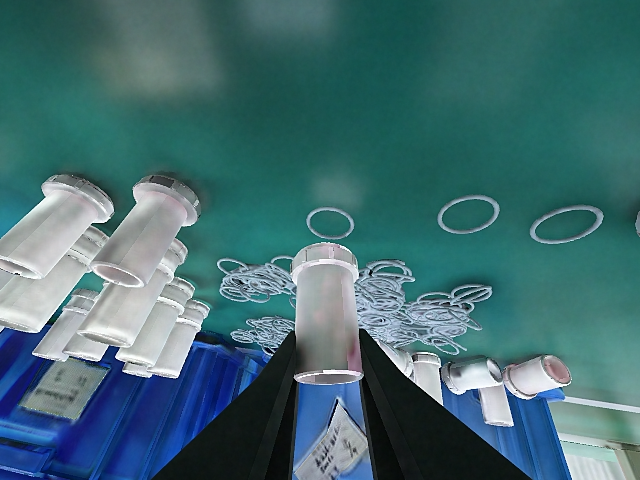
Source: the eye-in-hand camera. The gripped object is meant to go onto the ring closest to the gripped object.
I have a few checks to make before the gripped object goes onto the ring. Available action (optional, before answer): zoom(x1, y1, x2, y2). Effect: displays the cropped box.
zoom(180, 110, 480, 410)
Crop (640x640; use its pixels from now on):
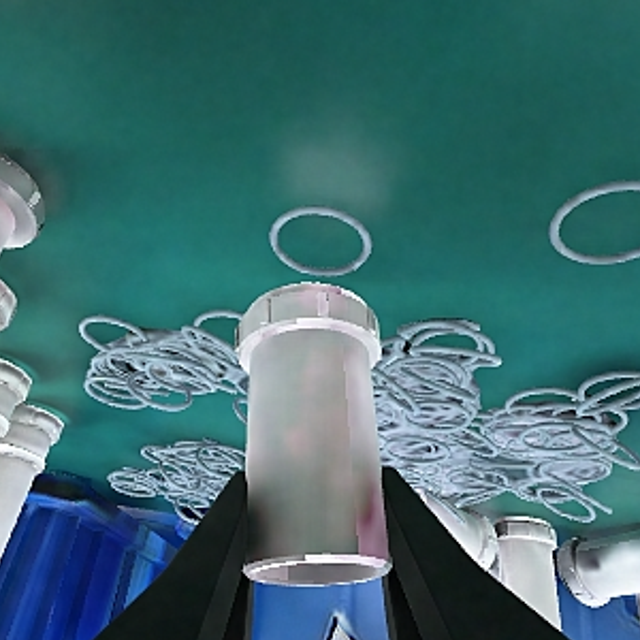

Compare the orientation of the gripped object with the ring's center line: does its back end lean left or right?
Right

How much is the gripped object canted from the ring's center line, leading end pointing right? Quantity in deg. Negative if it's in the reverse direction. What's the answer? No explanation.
-9.2

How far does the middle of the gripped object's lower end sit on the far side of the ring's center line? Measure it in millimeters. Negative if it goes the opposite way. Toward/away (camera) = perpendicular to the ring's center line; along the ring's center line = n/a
2

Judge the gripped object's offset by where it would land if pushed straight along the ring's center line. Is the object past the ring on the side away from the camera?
Yes

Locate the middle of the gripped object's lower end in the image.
(307, 316)

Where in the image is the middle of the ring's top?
(319, 245)

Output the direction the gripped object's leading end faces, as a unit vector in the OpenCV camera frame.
[-0.02, -0.80, 0.60]

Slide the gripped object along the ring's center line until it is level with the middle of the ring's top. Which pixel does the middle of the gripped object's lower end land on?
(318, 250)

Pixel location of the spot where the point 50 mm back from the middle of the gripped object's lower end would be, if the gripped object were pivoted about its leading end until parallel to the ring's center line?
(268, 568)
